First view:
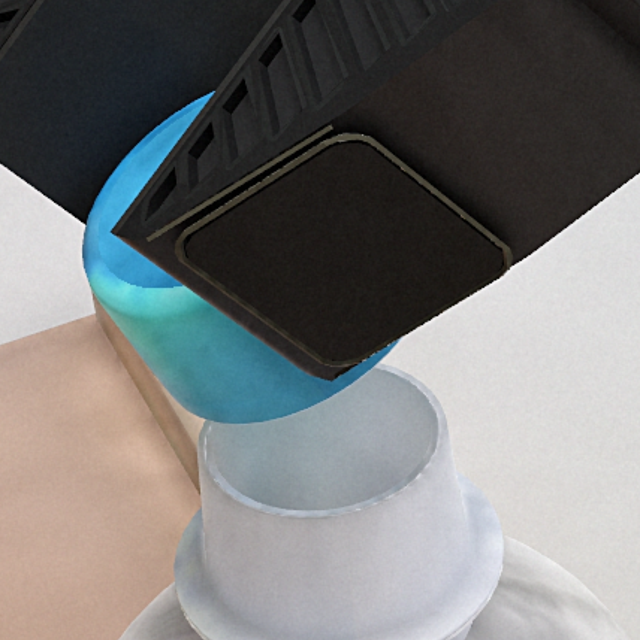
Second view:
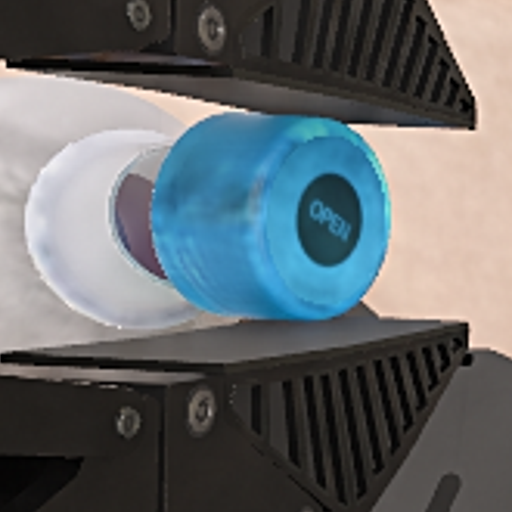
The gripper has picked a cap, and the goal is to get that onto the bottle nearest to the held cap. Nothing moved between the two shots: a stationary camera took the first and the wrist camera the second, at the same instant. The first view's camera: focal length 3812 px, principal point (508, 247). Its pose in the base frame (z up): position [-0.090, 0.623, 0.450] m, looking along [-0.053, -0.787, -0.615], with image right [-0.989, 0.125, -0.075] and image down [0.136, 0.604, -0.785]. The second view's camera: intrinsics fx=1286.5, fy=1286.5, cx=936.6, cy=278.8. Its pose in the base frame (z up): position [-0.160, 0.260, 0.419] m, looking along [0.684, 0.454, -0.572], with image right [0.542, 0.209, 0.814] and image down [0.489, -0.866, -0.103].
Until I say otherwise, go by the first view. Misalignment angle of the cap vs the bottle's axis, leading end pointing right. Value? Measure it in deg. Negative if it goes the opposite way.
23
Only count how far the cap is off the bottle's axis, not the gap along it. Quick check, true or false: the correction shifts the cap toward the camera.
True
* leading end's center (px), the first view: (301, 300)
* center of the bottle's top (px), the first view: (321, 437)
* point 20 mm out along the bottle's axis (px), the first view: (299, 279)
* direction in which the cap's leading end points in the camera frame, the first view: [0.45, 0.64, 0.62]
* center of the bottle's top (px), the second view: (188, 217)
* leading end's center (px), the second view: (234, 214)
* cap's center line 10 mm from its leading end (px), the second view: (290, 217)
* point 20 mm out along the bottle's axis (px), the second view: (252, 199)
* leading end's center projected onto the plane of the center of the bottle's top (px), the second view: (183, 227)
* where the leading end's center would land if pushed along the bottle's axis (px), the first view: (319, 425)
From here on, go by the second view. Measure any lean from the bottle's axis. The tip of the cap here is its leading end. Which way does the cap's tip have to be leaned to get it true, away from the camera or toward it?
Away
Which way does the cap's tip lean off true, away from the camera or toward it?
Toward
